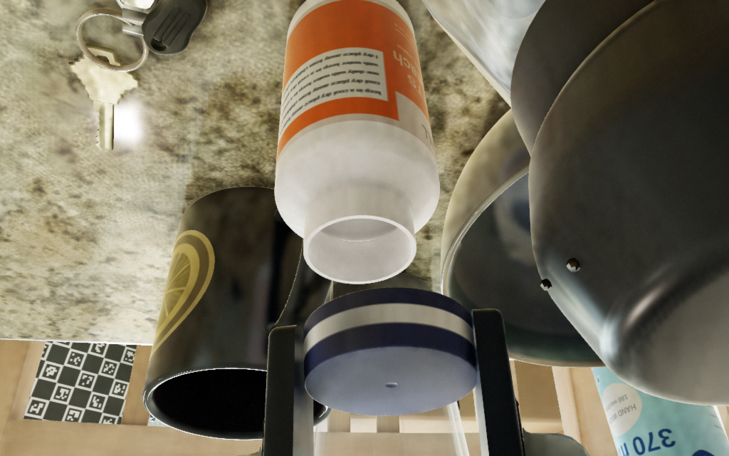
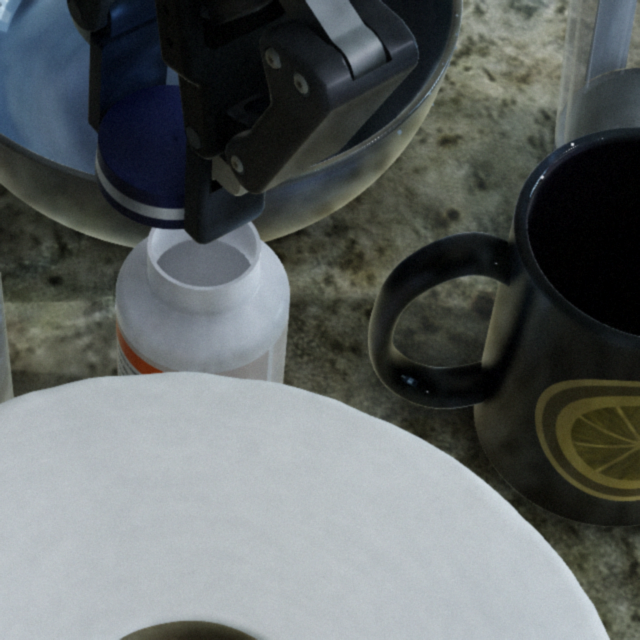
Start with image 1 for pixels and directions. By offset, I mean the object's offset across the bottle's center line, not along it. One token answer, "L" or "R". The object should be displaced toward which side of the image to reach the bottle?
L
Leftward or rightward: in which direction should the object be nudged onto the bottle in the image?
Leftward
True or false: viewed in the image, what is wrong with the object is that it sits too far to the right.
True
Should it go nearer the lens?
No
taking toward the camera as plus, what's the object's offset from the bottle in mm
+7.3 mm
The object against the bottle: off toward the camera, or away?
toward the camera
